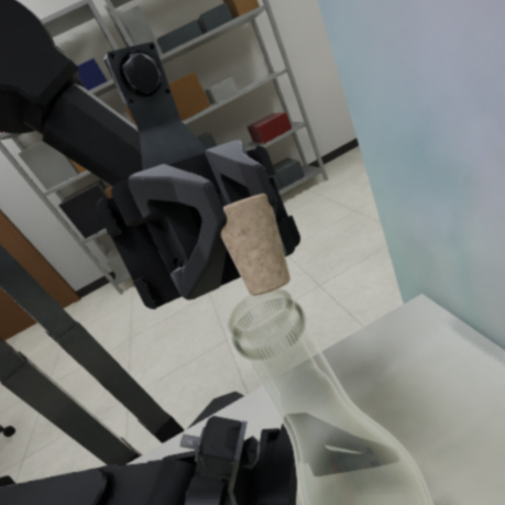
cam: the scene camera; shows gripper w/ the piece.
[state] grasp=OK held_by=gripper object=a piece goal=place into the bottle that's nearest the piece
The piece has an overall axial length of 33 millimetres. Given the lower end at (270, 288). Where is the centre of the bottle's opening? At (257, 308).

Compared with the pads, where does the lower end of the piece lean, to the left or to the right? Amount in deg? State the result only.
left, 3°

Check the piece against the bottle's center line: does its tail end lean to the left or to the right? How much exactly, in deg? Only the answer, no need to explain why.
right, 8°

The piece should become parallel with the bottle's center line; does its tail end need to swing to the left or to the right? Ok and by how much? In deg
left, 8°

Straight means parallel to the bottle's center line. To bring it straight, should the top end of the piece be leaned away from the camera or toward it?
Lean it 21 degrees toward the camera.

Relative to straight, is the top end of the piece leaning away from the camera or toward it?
It leans 21 degrees away from the camera.
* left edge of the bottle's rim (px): (233, 322)
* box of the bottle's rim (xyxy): [232, 290, 283, 328]
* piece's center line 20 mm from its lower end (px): (252, 238)
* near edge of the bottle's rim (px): (264, 322)
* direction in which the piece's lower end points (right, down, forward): [0.34, 0.92, 0.19]
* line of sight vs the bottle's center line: 58°
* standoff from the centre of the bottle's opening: 6.5 mm
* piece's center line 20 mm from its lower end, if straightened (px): (248, 244)
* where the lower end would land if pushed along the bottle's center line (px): (277, 300)
